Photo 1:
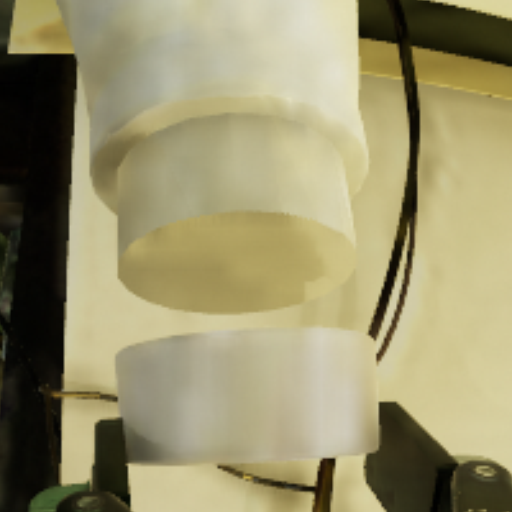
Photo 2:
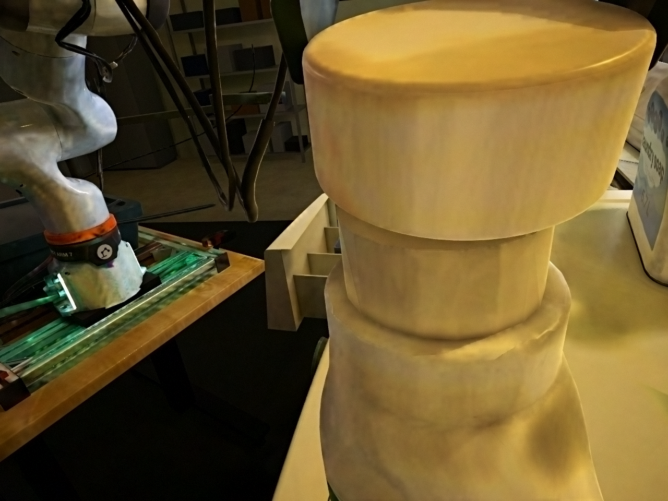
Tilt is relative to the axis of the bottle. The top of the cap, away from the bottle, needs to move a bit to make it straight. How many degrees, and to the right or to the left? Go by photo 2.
2.6° to the left
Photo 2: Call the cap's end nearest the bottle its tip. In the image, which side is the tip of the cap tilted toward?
Left
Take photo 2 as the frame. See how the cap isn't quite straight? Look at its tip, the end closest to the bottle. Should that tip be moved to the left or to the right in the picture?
Right
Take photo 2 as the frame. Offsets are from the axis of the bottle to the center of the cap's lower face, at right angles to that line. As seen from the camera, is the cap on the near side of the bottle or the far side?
near
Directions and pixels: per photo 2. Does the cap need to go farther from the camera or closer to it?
Farther from the camera, by 10.9 mm.
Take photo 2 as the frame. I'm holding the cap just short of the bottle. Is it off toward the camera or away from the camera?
It's off toward the camera.
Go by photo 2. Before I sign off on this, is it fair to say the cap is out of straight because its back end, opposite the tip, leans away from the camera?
No
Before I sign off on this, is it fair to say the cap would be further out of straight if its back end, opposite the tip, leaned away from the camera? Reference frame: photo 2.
No
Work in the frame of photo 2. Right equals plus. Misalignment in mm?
2.4 mm
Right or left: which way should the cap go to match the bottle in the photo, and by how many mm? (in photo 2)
Left, 2.4 mm
